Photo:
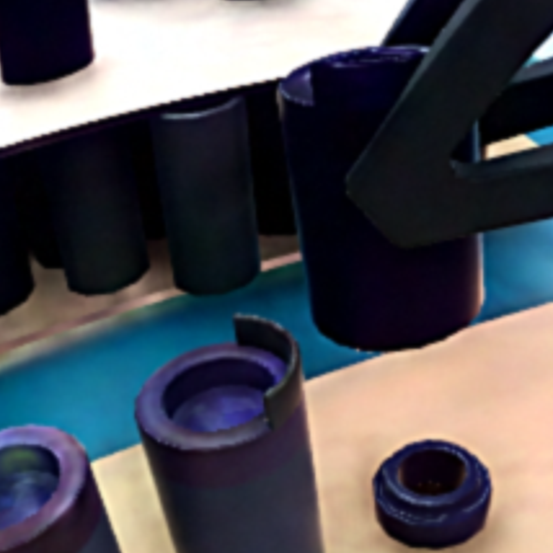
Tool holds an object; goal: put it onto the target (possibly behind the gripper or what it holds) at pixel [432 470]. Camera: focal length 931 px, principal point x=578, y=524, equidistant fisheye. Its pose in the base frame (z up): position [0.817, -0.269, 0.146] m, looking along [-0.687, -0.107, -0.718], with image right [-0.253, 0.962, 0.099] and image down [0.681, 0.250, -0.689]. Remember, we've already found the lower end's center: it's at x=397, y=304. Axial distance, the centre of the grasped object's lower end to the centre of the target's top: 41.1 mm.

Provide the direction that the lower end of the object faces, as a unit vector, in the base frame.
[-0.02, 0.07, -1.00]
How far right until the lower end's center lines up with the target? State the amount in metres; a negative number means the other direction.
0.0060
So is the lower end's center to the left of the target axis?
Yes
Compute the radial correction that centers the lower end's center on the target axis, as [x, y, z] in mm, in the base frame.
[-3.1, 5.2, 0.0]
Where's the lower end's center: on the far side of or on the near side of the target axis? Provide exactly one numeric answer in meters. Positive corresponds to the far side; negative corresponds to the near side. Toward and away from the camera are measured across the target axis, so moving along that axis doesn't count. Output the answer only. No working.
-0.0009
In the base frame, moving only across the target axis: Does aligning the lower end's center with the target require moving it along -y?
No
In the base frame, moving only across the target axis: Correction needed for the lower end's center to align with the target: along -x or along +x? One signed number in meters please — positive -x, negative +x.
0.0031
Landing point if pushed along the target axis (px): x=403, y=474
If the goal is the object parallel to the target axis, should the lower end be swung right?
No
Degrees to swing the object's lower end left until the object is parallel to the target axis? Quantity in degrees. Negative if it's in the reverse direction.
4
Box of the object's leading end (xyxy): [312, 261, 482, 354]
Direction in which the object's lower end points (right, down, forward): [-0.03, 0.69, 0.72]
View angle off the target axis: 47°
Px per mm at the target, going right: 4.9
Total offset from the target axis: 0.0061 m
